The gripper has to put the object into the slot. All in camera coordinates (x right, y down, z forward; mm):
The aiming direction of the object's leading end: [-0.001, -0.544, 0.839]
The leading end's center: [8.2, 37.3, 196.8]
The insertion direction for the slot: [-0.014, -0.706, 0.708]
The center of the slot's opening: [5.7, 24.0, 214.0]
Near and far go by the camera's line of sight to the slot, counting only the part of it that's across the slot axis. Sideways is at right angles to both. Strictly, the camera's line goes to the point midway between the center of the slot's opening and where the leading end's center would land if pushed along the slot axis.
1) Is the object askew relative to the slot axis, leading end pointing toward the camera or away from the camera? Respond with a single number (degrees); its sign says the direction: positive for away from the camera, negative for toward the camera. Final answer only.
12
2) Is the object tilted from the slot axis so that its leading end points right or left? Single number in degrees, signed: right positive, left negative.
0
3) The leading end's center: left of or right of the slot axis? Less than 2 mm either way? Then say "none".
right
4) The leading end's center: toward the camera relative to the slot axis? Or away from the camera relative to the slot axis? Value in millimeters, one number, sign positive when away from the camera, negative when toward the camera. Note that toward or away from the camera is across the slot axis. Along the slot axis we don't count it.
-2.5
